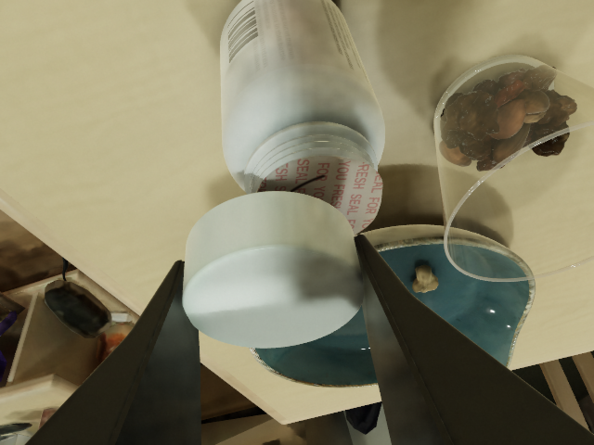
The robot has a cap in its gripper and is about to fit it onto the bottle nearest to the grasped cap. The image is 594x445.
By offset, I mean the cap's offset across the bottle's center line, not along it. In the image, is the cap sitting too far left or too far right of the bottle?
Left
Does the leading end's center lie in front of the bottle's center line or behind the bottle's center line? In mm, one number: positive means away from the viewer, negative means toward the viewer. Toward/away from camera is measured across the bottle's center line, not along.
+3.3
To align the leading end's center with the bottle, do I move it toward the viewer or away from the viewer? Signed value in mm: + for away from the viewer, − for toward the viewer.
-3.3
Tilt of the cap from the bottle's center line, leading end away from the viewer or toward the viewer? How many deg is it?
Away, 2°
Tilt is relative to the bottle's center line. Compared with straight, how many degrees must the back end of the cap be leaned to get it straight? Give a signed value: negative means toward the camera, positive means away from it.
+2°
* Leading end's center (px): [271, 250]
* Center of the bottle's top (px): [318, 208]
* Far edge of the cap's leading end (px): [281, 296]
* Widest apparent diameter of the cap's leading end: 168 px
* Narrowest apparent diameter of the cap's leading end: 107 px
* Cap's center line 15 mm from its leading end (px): [274, 298]
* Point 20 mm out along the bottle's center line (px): [330, 268]
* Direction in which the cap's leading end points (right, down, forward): [-0.10, -0.73, 0.67]
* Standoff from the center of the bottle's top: 9.4 mm
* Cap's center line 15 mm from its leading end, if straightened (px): [276, 299]
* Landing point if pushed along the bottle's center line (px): [268, 224]
